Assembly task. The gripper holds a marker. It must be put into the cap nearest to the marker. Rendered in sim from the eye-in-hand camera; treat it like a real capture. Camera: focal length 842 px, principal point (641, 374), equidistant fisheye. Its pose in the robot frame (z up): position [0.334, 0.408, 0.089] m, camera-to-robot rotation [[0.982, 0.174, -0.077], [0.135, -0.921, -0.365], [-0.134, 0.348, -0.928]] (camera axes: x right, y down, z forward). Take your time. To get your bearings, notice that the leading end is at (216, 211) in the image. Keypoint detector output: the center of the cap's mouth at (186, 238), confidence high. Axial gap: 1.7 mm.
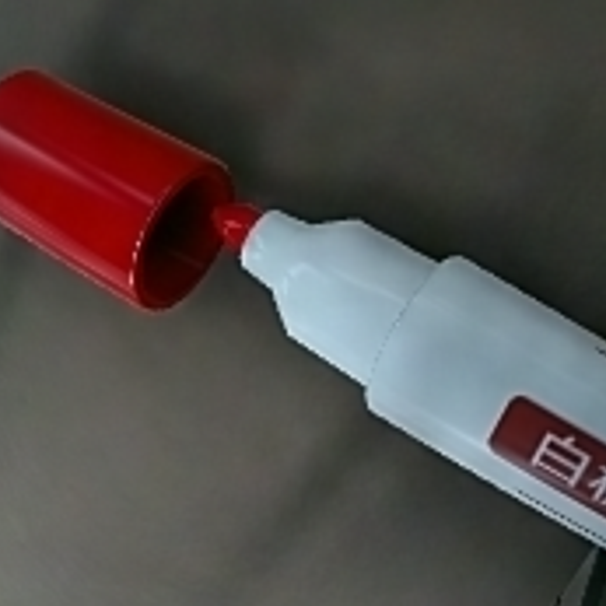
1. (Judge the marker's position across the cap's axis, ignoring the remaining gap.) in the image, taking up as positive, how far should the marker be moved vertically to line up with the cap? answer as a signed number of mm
-3.8 mm
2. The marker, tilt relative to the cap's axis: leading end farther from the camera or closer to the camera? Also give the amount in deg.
Closer, 1°
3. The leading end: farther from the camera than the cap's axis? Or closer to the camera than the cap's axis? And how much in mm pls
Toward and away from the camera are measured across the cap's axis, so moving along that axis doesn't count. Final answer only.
Farther, 0.1 mm
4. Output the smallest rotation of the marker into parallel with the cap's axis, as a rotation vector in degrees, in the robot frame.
[0, 1, 4]
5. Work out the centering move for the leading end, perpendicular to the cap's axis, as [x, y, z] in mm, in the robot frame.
[-1.0, -3.2, 1.7]
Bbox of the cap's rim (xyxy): [142, 175, 227, 301]
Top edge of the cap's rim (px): (218, 177)
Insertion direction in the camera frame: [-0.89, -0.45, -0.04]
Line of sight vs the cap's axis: 61°
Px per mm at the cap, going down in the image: 10.0
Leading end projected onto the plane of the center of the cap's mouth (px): (204, 204)
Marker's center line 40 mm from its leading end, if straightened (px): (571, 393)
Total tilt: 4°
